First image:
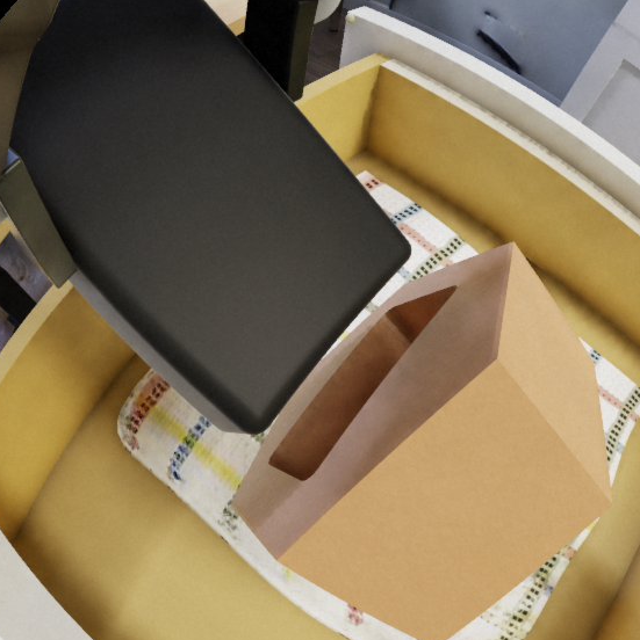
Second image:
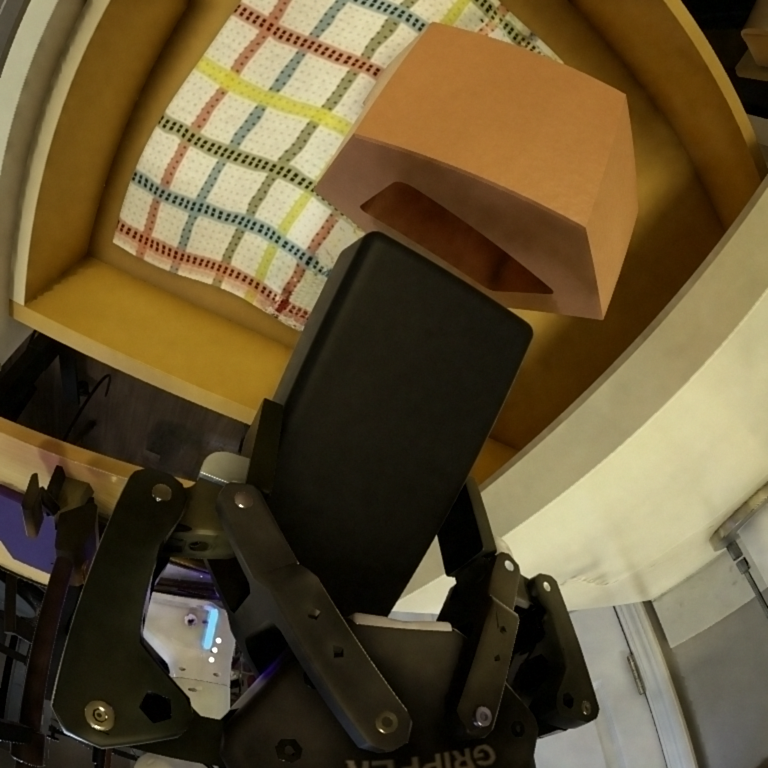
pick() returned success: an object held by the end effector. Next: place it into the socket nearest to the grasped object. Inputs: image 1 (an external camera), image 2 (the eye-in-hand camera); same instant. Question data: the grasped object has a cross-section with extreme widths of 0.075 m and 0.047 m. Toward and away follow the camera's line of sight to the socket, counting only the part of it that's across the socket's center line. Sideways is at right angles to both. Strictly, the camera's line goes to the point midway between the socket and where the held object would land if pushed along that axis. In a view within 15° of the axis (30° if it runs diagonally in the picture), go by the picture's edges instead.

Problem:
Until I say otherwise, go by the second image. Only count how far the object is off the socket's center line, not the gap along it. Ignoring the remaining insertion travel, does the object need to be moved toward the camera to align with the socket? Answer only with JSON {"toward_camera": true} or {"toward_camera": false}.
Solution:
{"toward_camera": true}
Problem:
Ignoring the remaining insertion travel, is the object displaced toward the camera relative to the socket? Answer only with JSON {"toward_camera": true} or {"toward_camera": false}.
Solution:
{"toward_camera": false}
